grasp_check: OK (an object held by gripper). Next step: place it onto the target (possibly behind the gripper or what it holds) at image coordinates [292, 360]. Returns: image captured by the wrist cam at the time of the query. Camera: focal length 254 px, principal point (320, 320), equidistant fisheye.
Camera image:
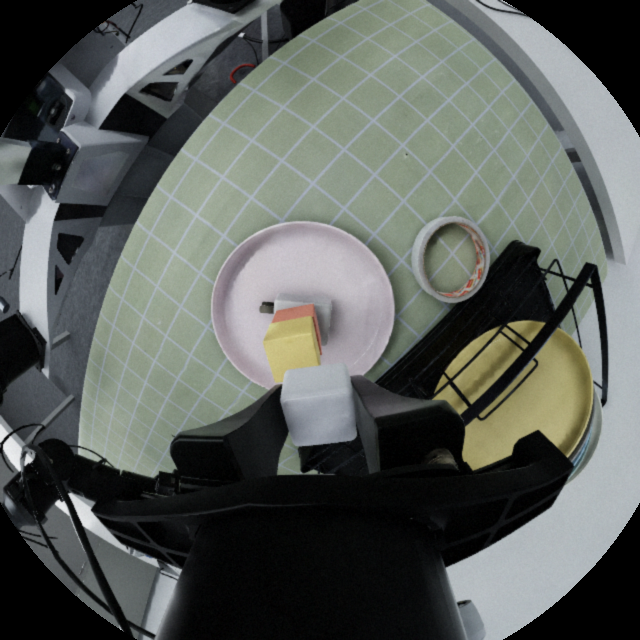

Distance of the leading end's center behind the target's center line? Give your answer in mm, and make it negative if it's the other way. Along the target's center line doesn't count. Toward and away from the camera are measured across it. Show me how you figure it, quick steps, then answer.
Leading end at (319, 389), target at (292, 360)
Gap along the axis ≈ 35.0 mm
Pushed straight on, it lands at (318, 359)
Its miss has a component of 1.8 px toward the viewer
Scale that way ≈ 1.29 px/mm
Offset = 1.8 / 1.29 = 1.4 mm
Final answer: -1.4
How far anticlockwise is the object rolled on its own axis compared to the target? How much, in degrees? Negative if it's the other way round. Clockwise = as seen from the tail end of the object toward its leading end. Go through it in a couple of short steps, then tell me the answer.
Across its leading end, its midline runs from (290, 393) to (348, 386)
Matched to the target, that would run from (291, 394) to (348, 384)
So it's rolled about 3° clockwise
Final answer: -3
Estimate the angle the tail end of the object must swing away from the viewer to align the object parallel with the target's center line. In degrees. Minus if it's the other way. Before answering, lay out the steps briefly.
Leading end at (319, 389)
20 mm back along its center line: (320, 413)
If it were straight, that would be at (320, 413)
The difference has a component of 0.4 px away from the viewer
At about 1.5 px/mm, that's 0.4 / 1.5 = 0.3 mm
Its tail end leans asin(0.3 / 20) = 1° that way, so its leading end points toward the viewer
Final answer: -1
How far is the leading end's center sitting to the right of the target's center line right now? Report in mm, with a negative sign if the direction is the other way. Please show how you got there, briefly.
Leading end at (319, 389), target at (292, 360)
Gap along the axis ≈ 35.0 mm
Pushed straight on, it lands at (318, 359)
Its miss has a component of 25.5 px to the right
Scale that way ≈ 1.48 px/mm
Offset = 25.5 / 1.48 = 17.2 mm
Final answer: 17.2
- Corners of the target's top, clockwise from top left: (261, 341), (312, 332), (321, 376), (275, 384)
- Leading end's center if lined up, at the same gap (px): (288, 390)
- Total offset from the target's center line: 17.3 mm
